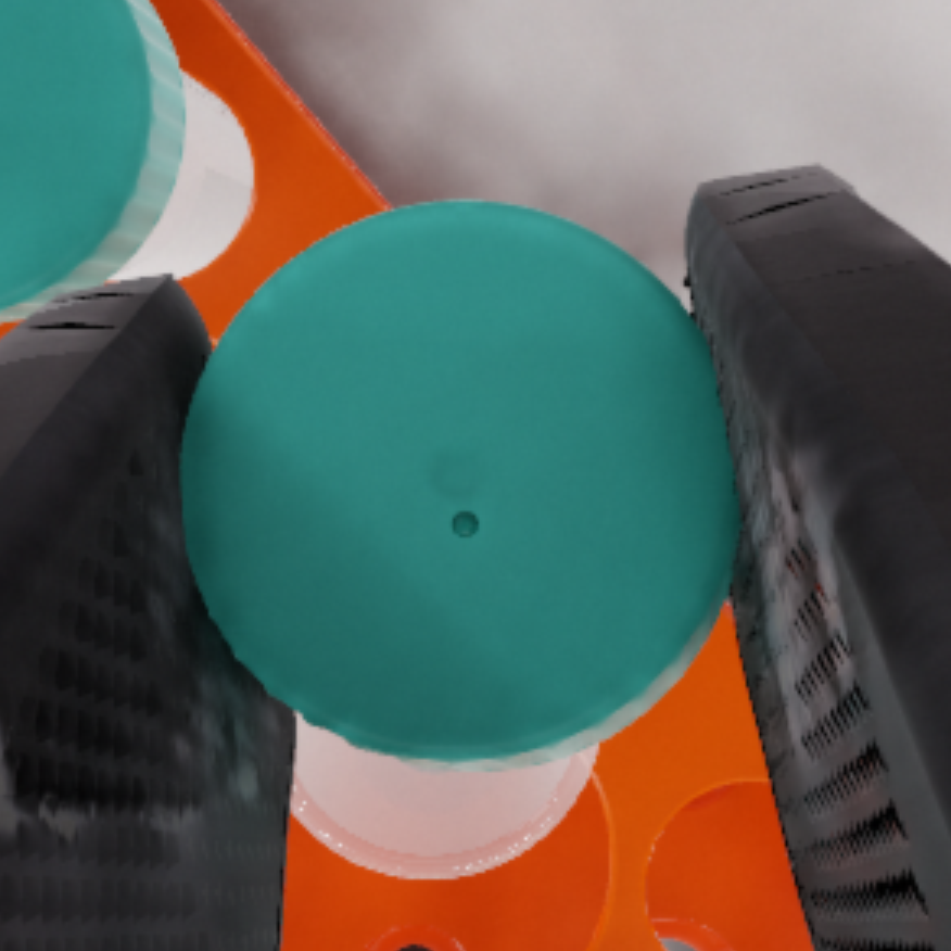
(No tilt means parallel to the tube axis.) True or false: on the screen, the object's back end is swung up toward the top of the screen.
True

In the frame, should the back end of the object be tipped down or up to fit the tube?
down

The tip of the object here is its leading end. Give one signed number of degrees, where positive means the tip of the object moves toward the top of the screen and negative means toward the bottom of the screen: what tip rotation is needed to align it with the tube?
14

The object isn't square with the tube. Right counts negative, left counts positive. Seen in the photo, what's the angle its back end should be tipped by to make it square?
-5°

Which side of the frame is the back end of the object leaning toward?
Left

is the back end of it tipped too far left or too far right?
left

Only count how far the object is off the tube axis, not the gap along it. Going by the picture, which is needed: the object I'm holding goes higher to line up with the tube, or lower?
lower

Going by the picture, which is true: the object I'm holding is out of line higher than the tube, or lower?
higher

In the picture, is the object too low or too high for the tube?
It's too high in the picture.

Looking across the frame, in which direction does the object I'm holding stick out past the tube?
To the right.

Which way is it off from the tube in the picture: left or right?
Right

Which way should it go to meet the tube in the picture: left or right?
Left
